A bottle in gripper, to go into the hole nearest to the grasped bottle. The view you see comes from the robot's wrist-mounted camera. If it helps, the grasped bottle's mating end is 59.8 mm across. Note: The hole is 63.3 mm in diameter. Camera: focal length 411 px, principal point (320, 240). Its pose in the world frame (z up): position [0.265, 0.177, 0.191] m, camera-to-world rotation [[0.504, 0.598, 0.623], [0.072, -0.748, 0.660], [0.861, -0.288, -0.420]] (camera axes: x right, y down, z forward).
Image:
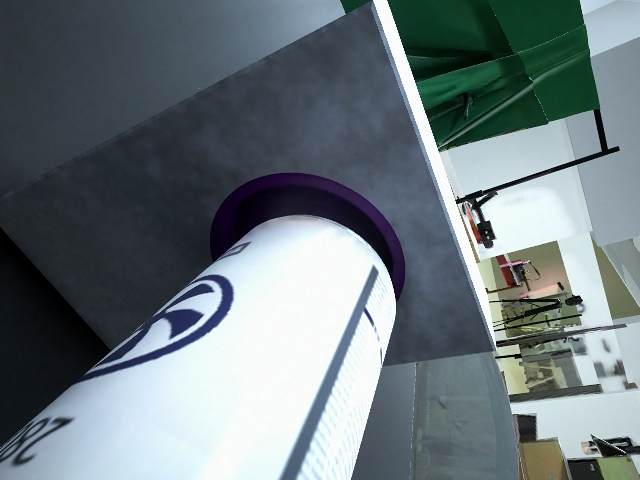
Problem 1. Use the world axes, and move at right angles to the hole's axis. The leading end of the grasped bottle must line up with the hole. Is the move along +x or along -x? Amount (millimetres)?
-x, 7 mm

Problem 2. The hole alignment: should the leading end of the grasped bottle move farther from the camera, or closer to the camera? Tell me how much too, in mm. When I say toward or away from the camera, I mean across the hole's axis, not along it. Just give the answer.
Closer, 5 mm

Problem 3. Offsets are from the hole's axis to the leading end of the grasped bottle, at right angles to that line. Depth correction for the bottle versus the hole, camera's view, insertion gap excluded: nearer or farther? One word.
nearer

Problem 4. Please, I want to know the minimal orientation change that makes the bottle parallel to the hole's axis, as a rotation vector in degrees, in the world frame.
[-2, 1, 8]

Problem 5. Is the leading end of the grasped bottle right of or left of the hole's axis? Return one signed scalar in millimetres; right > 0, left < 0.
6

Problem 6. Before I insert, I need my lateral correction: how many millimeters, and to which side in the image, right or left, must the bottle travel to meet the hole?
6 mm, left

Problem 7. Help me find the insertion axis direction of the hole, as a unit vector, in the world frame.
[0.31, 0.95, 0.00]

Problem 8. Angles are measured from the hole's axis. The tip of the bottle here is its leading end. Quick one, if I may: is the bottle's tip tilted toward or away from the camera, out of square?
Away

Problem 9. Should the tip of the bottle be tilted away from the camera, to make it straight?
No

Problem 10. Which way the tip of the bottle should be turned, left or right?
It should be turned to the left.
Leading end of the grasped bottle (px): (312, 290)
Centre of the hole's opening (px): (303, 265)
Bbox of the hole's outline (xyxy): [220, 184, 392, 331]
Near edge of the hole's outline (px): (332, 192)
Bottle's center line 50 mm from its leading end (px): (246, 395)
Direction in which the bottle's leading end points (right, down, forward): [0.31, -0.42, 0.85]
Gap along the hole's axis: 5 mm
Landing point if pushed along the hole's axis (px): (315, 281)
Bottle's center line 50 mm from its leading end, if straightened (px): (265, 414)
